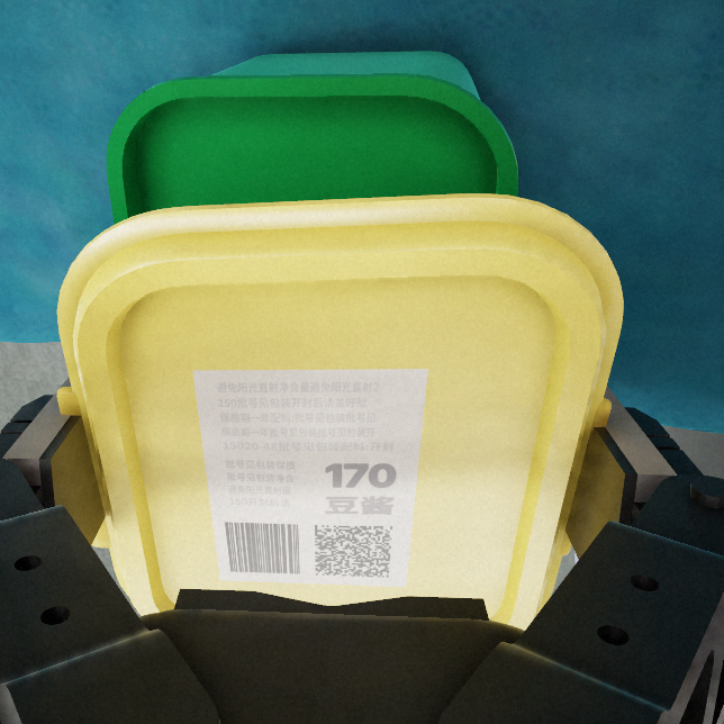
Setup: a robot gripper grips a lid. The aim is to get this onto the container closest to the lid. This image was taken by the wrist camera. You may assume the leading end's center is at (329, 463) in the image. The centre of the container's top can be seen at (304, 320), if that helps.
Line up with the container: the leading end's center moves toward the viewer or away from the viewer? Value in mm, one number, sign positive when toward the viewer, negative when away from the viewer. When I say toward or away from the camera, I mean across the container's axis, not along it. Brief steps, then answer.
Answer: Leading end at (329, 463), container at (304, 320)
Gap along the axis ≈ 34.4 mm
Pushed straight on, it lands at (364, 341)
Its miss has a component of 0.5 px away from the viewer
Scale that way ≈ 4.31 px/mm
Offset = 0.5 / 4.31 = 0.1 mm
Answer: 0.1
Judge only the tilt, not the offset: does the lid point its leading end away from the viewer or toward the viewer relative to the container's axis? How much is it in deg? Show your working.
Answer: Leading end at (329, 463)
10 mm back along its center line: (328, 515)
If it were straight, that would be at (316, 509)
The difference has a component of 2.0 px away from the viewer
At about 4.76 px/mm, that's 2.0 / 4.76 = 0.4 mm
Its back end leans asin(0.4 / 10) = 2° that way, so its leading end points toward the viewer
Answer: Toward, 2°
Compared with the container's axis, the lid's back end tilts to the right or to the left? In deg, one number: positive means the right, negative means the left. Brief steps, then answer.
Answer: Leading end at (329, 463)
10 mm back along its center line: (328, 515)
If it were straight, that would be at (316, 509)
The difference has a component of 13.1 px to the right
At about 6.85 px/mm, that's 13.1 / 6.85 = 1.9 mm
Its back end leans asin(1.9 / 10) = 11° that way, so its leading end points to the left
Answer: 11
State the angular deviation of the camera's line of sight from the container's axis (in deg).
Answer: 35°
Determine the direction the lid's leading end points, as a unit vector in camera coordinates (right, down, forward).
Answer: [0.05, -0.61, 0.79]
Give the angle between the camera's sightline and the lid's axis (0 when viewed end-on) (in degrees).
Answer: 48°
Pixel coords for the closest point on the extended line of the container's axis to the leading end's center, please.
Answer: (256, 437)
